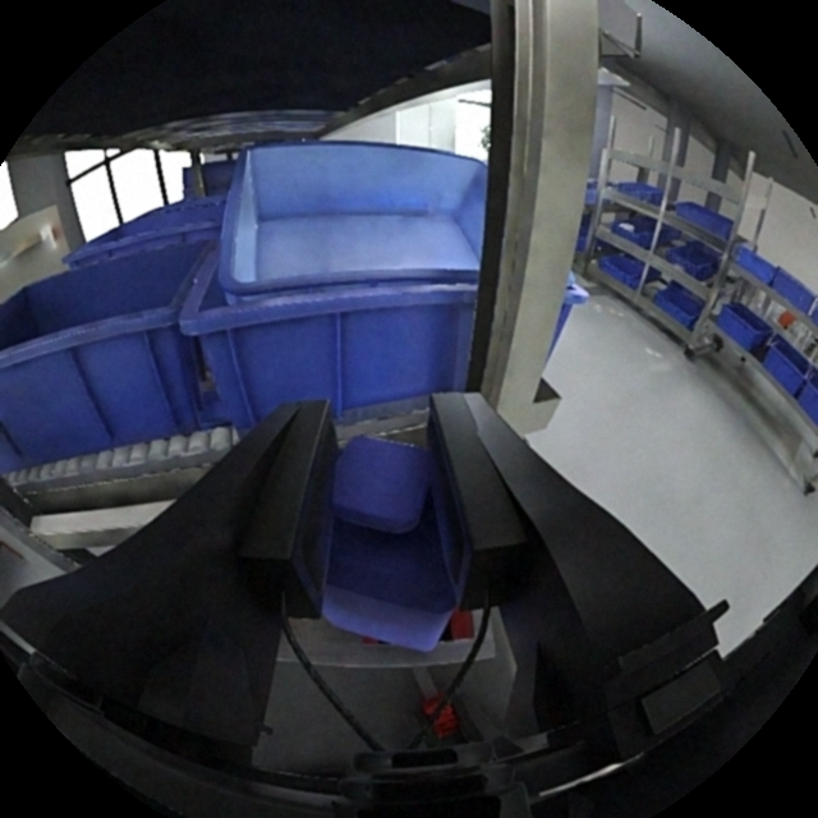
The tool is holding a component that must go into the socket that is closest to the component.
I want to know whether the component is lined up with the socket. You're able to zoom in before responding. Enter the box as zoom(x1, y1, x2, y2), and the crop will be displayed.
zoom(290, 480, 550, 740)
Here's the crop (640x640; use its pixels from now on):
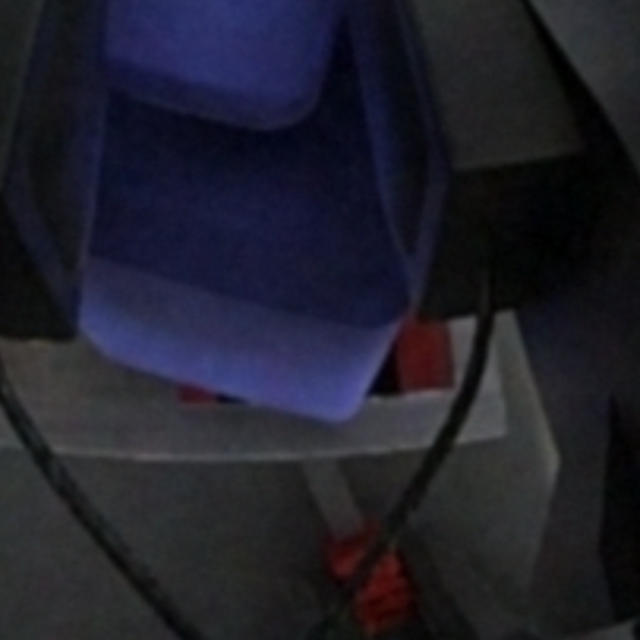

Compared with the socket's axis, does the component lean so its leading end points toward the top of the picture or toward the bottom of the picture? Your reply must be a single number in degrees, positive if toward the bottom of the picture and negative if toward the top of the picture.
+5

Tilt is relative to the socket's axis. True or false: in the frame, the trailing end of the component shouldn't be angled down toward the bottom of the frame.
False

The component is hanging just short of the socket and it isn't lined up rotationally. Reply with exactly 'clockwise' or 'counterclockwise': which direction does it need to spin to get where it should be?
counterclockwise

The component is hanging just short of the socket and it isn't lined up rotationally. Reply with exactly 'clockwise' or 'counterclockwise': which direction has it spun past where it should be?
clockwise

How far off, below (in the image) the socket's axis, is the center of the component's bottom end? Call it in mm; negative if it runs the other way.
+1.3

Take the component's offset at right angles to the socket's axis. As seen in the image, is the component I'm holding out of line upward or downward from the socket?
downward

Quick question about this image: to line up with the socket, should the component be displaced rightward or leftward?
It should be displaced rightward.

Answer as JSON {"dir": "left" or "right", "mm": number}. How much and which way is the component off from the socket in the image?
{"dir": "left", "mm": 9.6}
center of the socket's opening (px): [310, 281]
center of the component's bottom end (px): [256, 283]
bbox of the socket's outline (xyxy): [179, 160, 455, 404]
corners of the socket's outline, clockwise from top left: [180, 172], [426, 160], [455, 388], [179, 404]
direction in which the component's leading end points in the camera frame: [0.00, 0.76, 0.64]

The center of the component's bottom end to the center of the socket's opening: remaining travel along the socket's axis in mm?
Unclear from nearly end-on: probably 0 to 12 mm. A look from the side would help.
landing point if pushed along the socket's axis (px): [257, 288]
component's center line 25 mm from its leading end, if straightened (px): [249, 249]
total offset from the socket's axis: 9.7 mm
